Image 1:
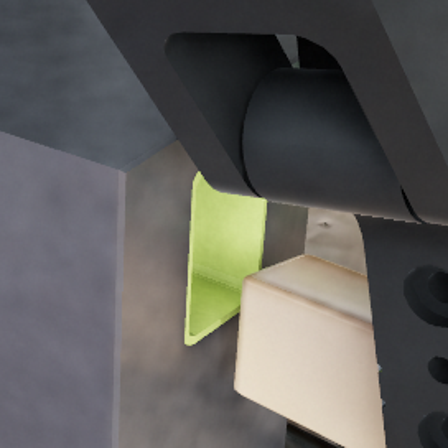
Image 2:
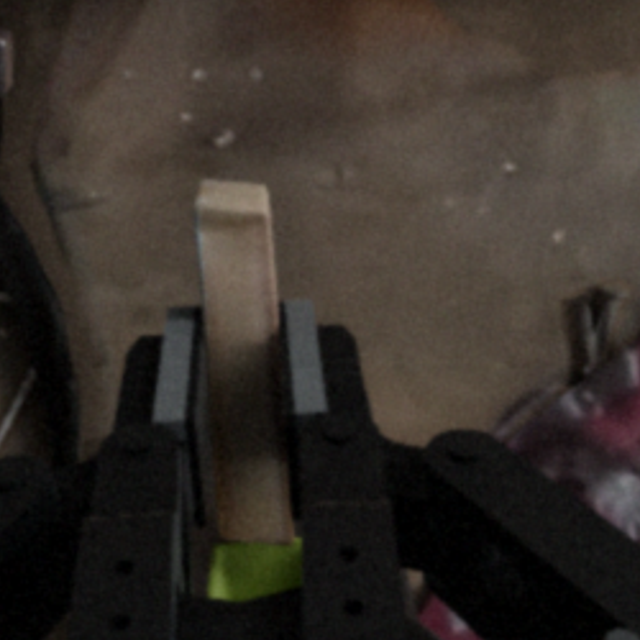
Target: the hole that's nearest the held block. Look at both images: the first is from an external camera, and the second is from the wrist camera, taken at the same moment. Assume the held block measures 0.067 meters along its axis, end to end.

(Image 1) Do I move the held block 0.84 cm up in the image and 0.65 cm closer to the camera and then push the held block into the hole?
No. Swing the held block's tail end 3 degrees up in the image and 5 degrees farther from the camera, pivoting on its leading end. Then make that move, and slide it straight in.
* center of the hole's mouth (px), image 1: [229, 240]
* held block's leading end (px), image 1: [262, 319]
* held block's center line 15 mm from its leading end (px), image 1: [363, 365]
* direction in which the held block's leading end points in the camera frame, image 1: [-0.72, -0.25, 0.65]
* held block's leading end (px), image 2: [258, 523]
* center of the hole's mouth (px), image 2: [265, 576]
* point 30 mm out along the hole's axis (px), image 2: [240, 433]
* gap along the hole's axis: 0.54 cm
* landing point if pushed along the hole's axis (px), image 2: [262, 547]
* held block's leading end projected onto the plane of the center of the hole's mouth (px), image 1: [226, 305]
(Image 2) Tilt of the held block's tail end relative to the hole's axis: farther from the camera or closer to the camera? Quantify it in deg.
closer, 1 degree
